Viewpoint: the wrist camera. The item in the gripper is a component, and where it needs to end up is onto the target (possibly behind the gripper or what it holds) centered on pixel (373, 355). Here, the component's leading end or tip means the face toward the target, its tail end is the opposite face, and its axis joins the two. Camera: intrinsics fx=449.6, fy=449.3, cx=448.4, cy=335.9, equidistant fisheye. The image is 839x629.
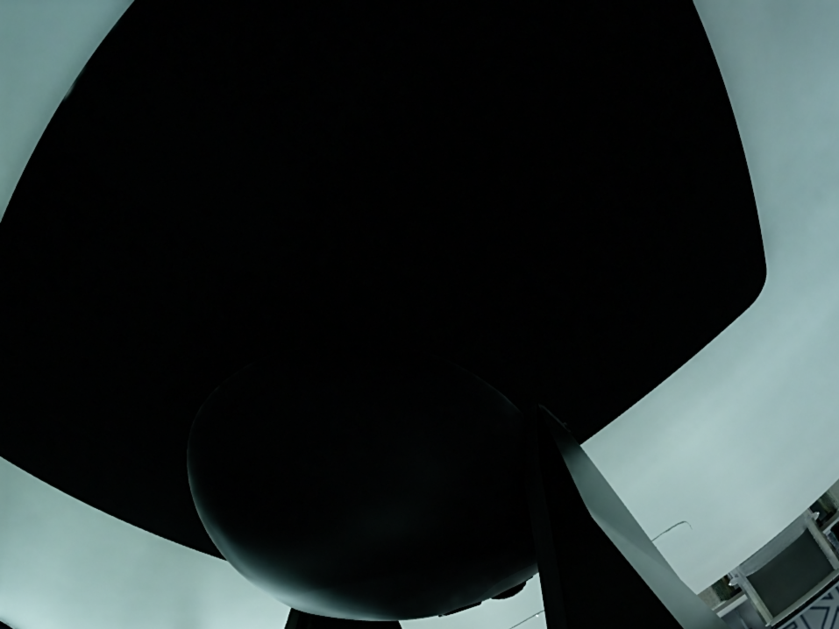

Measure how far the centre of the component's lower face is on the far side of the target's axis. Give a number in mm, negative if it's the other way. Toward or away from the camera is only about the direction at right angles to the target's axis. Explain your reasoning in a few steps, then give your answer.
Leading end at (410, 462), target at (373, 355)
Gap along the axis ≈ 34.0 mm
Pushed straight on, it lands at (385, 368)
Its miss has a component of 15.3 px to the far side
Scale that way ≈ 2.73 px/mm
Offset = 15.3 / 2.73 = 5.6 mm
Answer: +5.6

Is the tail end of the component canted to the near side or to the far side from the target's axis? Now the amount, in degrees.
8 deg to the far side
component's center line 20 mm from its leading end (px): (423, 544)
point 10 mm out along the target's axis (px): (378, 379)
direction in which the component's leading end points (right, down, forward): [-0.18, -0.71, 0.68]
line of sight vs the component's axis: 62 deg
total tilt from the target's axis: 10 deg
